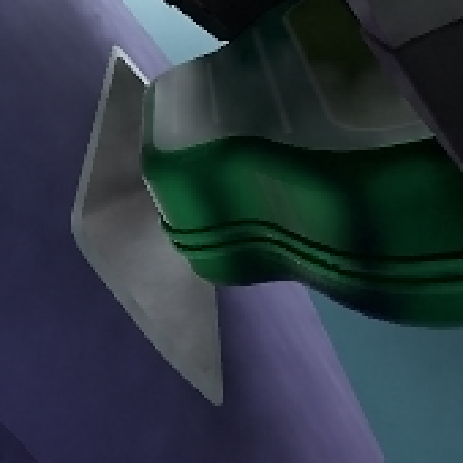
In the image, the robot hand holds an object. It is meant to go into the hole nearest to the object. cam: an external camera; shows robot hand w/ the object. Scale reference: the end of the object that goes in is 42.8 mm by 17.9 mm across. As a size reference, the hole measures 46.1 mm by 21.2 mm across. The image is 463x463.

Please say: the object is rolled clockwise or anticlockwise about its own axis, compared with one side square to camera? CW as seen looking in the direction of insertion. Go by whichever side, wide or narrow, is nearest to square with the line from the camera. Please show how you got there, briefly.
Across its leading end, its midline runs from (130, 124) to (184, 230)
Square to the camera, that would run from (136, 115) to (181, 245)
So it's rolled about 32° anticlockwise
Answer: Anticlockwise
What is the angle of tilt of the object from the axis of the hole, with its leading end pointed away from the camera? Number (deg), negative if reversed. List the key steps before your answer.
If it were straight, the object would be seen about 72° from end-on
It's seen about 77° from end-on
Its back end leans 77 - 72 = 5° further from the camera, so its leading end points nearer to the camera
Answer: -5
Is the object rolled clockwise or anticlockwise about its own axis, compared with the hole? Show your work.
Across its leading end, its midline runs from (130, 124) to (184, 230)
Matched to the hole, that would run from (130, 123) to (184, 231)
So it's rolled about 2° anticlockwise
Answer: Anticlockwise
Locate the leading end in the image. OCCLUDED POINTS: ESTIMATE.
(158, 178)
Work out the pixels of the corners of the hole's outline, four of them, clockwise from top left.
(118, 49), (200, 152), (216, 396), (76, 234)
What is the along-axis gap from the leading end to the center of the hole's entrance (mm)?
0.7 mm
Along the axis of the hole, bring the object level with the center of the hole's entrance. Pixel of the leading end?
(152, 181)
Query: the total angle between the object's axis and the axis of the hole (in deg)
12°
